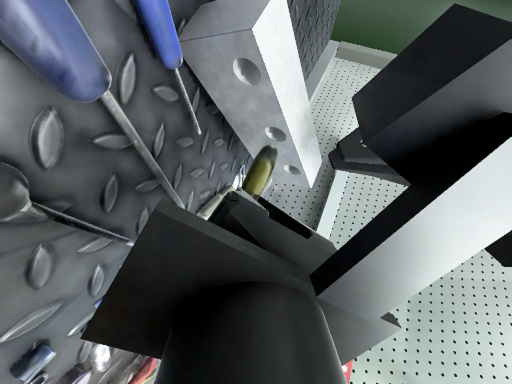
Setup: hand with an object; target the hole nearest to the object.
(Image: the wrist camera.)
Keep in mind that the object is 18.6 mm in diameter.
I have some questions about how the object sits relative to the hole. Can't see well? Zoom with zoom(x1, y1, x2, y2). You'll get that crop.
zoom(230, 110, 340, 220)
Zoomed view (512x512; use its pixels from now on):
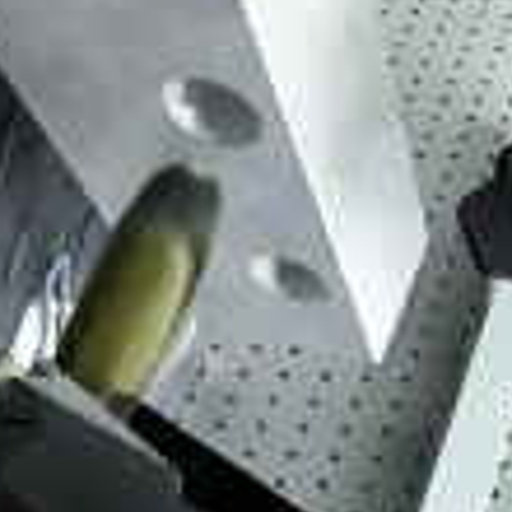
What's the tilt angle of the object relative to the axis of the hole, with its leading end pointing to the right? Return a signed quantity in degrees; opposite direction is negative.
0
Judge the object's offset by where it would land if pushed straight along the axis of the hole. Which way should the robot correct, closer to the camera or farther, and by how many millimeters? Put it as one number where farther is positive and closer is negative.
-6.0 mm
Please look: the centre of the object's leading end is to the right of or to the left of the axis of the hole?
Right
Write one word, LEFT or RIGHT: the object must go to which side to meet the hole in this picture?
LEFT
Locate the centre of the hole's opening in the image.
(212, 113)
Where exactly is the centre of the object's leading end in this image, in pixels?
(194, 175)
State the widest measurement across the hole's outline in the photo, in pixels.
108
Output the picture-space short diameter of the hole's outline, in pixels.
58
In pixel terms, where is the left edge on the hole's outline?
(164, 89)
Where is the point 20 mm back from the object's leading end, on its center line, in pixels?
(151, 265)
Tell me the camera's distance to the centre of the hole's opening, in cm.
18.7 cm
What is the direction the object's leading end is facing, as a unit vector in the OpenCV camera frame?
[0.41, -0.87, 0.29]
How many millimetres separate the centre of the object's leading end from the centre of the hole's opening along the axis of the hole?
9.7 mm
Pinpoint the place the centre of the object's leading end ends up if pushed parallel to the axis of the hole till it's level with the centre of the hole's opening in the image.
(214, 133)
